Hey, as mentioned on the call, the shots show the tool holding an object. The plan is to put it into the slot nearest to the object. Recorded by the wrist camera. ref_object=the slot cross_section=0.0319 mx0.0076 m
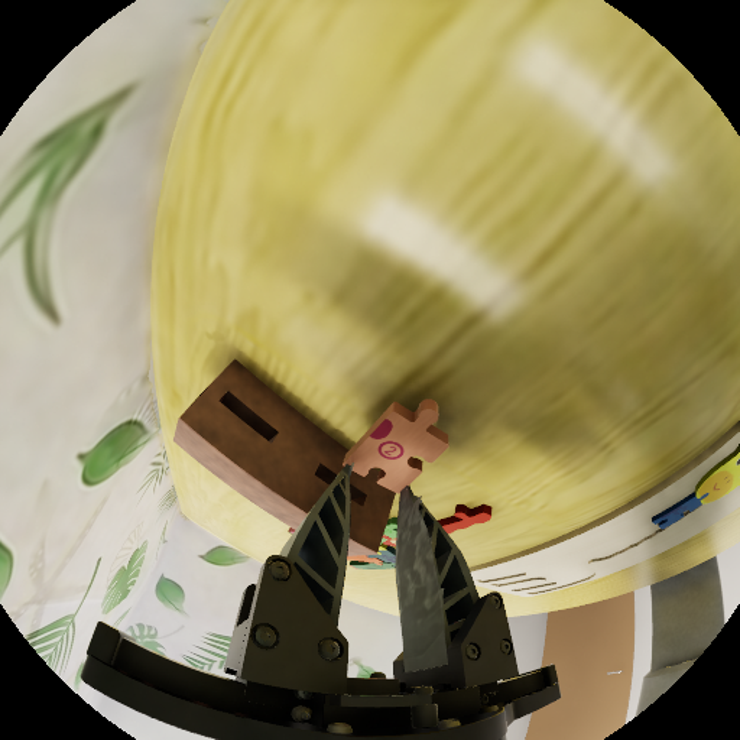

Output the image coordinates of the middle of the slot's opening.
[341, 485]

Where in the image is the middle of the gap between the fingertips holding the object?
[383, 465]

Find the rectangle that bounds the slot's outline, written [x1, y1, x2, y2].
[314, 462, 367, 506]

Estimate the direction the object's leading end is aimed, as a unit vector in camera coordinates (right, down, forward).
[-0.52, 0.69, 0.50]

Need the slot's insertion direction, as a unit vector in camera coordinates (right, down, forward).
[-0.61, 0.49, 0.62]

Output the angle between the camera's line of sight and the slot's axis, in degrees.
36

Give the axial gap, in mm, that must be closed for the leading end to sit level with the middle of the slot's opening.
24.1 mm

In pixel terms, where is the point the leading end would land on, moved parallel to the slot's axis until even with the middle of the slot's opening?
[343, 486]

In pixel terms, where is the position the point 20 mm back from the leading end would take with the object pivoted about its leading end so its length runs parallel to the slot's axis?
[402, 463]

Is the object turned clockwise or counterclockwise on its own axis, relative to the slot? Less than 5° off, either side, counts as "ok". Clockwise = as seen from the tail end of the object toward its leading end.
ok

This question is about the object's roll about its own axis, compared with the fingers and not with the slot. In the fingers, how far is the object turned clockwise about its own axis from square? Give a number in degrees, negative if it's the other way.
6

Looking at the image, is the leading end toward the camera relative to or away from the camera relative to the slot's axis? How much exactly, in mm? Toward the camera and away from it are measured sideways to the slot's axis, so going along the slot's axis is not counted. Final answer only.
0.4 mm away

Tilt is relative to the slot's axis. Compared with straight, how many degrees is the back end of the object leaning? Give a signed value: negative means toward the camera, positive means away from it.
+2°

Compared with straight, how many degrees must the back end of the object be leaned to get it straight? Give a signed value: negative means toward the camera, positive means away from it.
-2°

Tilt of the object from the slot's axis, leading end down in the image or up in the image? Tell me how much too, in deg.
14° down
